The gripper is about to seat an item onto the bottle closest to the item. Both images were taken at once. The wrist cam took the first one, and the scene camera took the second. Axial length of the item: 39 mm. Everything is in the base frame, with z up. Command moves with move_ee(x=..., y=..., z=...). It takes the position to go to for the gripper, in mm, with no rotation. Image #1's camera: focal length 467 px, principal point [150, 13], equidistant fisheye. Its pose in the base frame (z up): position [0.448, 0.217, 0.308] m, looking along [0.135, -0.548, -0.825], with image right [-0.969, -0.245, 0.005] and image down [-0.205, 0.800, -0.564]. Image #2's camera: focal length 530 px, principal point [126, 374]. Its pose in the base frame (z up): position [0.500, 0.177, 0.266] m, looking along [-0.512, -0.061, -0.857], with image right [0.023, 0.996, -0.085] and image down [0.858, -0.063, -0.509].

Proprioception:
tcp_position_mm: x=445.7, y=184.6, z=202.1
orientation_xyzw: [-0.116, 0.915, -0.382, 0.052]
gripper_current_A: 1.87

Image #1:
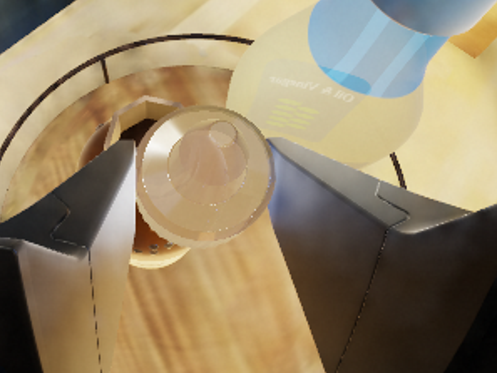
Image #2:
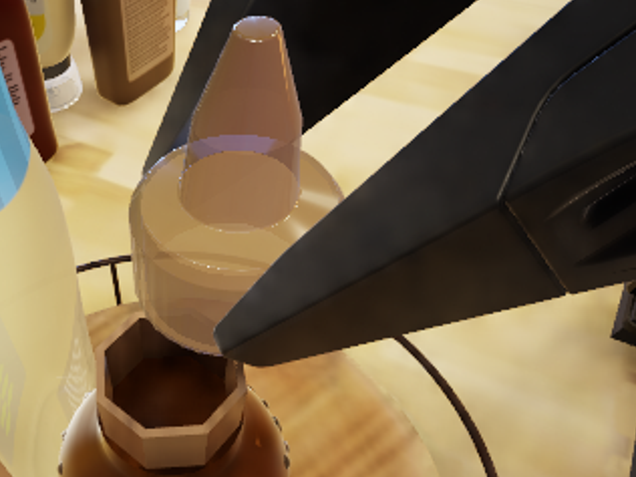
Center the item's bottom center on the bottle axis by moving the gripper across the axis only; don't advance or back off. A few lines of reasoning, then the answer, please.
Now at x=445.7, y=184.6, z=202.1
Move by x=13.8, y=-10.5, z=0.0
x: 445.7 + 13.8 = 459.5
y: 184.6 - 10.5 = 174.1
z: 202.1 + 0.0 = 202.1
So: move_ee(x=459.5, y=174.1, z=202.1)
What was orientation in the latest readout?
[-0.116, 0.915, -0.382, 0.052]
